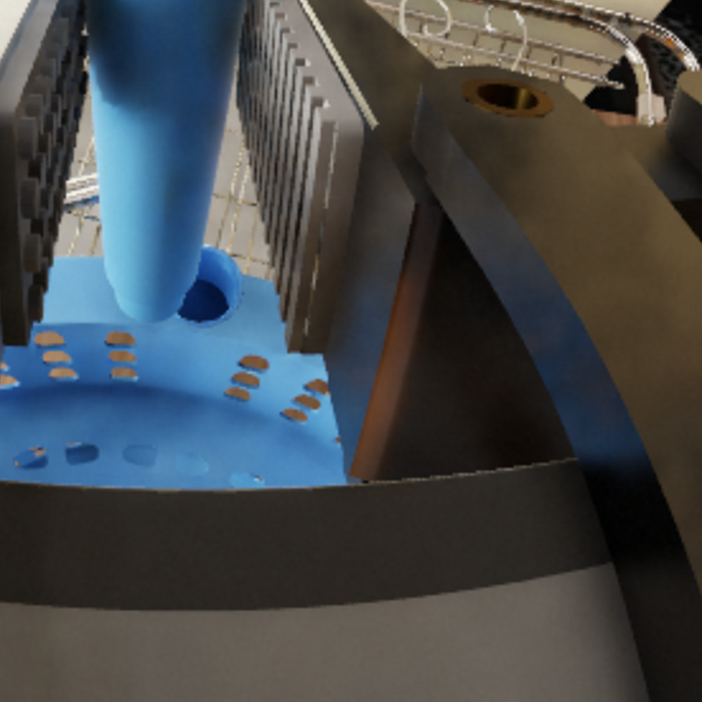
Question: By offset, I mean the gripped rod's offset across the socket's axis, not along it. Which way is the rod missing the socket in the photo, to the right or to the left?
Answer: It's missing it to the left.
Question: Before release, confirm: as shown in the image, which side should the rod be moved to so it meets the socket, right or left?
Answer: Right
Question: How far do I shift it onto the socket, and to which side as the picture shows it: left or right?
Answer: 12.4 mm to the right
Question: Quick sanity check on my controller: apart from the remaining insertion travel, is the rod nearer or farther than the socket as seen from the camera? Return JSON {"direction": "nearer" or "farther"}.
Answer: {"direction": "nearer"}
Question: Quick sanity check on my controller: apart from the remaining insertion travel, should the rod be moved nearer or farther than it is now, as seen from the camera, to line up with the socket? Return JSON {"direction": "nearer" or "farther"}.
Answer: {"direction": "farther"}
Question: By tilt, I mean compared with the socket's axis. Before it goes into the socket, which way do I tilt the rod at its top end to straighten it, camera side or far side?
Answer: Camera side
